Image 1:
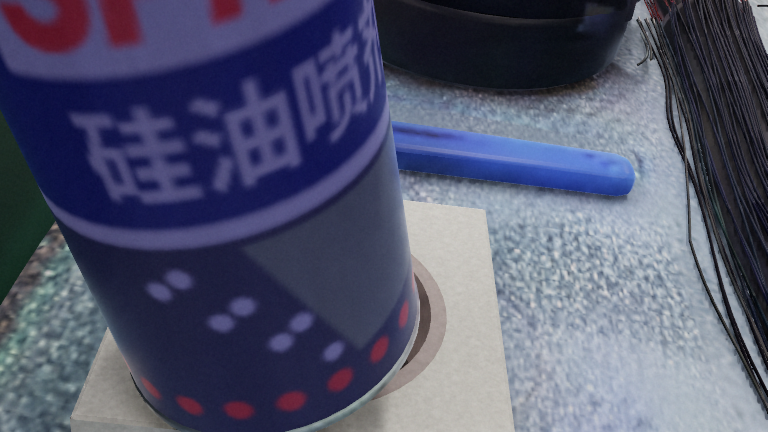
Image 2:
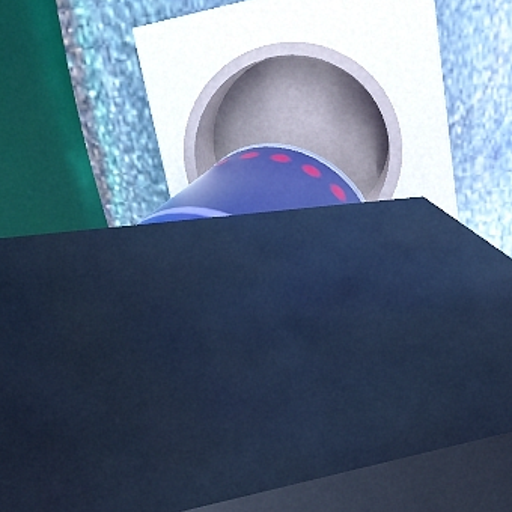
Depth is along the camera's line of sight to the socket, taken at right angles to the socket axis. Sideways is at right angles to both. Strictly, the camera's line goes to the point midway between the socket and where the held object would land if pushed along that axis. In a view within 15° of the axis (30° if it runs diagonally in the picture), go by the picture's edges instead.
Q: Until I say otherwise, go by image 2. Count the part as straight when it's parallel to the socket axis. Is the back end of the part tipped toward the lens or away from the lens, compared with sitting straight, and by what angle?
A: Away from the lens, 14°
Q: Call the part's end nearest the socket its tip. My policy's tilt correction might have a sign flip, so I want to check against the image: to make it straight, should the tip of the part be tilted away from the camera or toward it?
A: The tip should be tilted away from the camera.
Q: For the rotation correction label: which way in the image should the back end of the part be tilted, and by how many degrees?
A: Right, 8°
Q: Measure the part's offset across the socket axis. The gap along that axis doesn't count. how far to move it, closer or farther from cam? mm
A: closer, 22.7 mm
